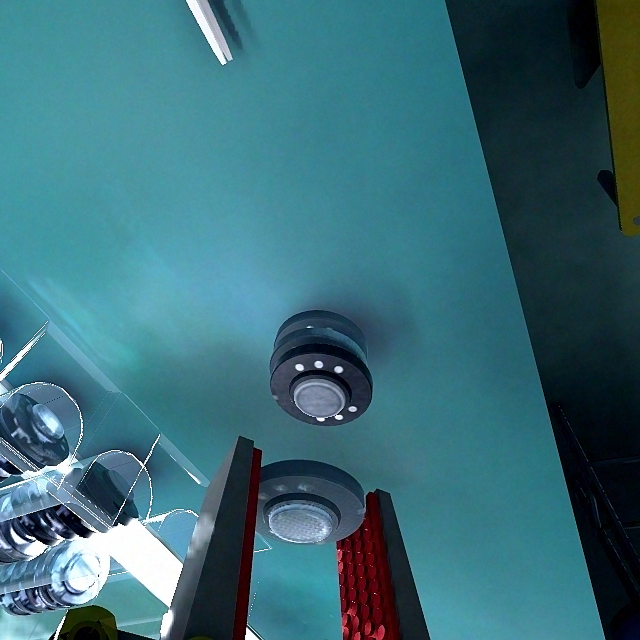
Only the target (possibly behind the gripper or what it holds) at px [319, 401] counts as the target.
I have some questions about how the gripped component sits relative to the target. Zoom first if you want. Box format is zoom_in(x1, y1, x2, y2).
zoom_in(170, 360, 390, 580)
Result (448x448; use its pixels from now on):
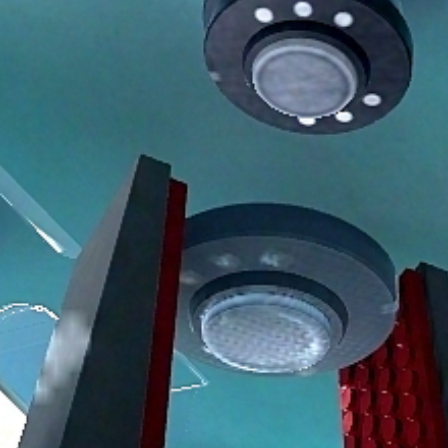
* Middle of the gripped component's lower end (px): (271, 278)
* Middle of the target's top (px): (303, 84)
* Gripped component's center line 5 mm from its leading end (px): (268, 310)
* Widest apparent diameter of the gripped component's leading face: 252 px
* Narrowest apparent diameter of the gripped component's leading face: 144 px
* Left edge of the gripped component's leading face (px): (145, 265)
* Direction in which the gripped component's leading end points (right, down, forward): [0.04, -0.62, 0.78]
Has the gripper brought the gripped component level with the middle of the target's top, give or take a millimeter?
No
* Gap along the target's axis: 36.2 mm
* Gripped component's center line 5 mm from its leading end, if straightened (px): (265, 309)
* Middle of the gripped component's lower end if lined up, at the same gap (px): (271, 268)
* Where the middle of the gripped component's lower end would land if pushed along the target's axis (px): (303, 94)
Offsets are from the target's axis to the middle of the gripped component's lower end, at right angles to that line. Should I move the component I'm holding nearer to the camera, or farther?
I should move it nearer.
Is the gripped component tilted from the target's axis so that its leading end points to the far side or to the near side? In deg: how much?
0.5° to the near side
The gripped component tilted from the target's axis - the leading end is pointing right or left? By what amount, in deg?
4.9° left
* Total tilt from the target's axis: 4.9°
